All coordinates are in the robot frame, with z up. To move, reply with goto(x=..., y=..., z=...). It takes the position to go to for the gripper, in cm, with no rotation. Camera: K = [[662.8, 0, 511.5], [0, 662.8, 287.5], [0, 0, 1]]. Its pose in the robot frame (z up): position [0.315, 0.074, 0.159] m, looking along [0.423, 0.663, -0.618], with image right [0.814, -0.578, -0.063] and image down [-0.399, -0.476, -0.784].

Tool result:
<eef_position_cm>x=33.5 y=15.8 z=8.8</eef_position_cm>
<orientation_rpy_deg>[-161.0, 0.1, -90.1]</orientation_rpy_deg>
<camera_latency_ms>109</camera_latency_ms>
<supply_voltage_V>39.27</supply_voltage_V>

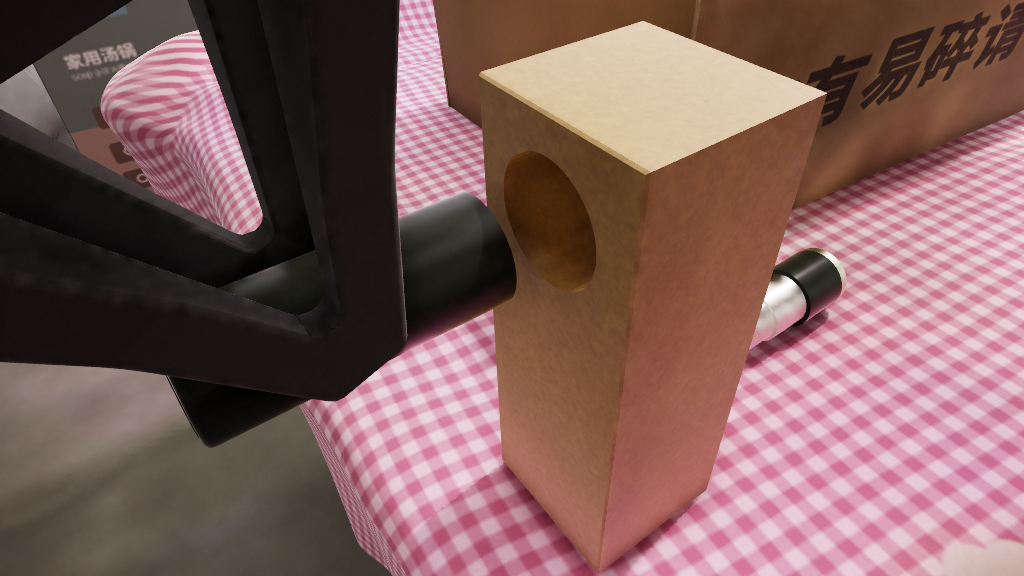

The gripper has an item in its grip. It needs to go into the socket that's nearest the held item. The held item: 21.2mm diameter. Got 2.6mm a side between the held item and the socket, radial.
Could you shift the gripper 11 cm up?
goto(x=33.5, y=15.8, z=19.8)
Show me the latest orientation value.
[-161.0, 0.1, -90.1]
